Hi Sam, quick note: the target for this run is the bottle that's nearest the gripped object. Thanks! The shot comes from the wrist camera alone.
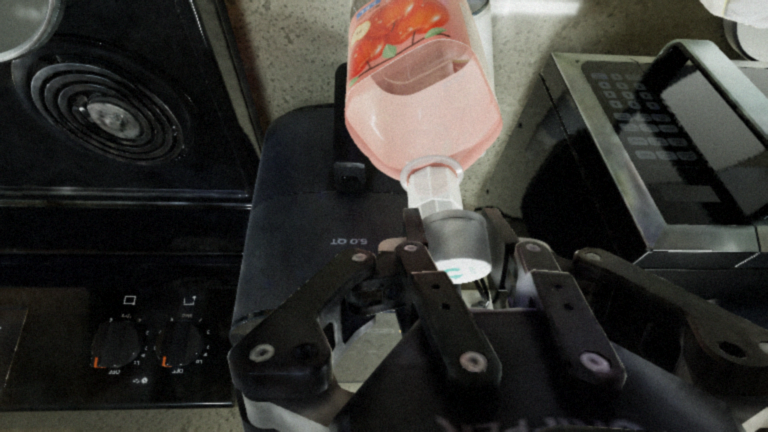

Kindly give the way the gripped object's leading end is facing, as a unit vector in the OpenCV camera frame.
[-0.01, -0.86, 0.50]
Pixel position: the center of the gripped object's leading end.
(451, 225)
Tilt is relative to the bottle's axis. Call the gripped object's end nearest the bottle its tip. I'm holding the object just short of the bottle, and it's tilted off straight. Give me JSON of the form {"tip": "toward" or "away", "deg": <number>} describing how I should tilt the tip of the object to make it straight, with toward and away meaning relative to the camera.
{"tip": "away", "deg": 3.5}
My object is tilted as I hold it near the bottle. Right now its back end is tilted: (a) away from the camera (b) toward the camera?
a
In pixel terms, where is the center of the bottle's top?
(435, 213)
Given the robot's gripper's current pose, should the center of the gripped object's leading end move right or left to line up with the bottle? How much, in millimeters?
left, 6.5 mm
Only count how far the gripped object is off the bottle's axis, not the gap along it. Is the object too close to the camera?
Yes.
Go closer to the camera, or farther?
Farther.
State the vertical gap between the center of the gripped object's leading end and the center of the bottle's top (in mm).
9.6 mm
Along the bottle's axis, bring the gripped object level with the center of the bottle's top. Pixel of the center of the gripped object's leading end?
(448, 209)
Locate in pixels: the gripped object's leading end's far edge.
(452, 240)
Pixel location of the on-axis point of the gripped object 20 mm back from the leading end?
(455, 266)
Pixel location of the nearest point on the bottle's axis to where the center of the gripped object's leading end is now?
(437, 230)
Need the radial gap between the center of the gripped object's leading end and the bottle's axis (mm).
6.9 mm
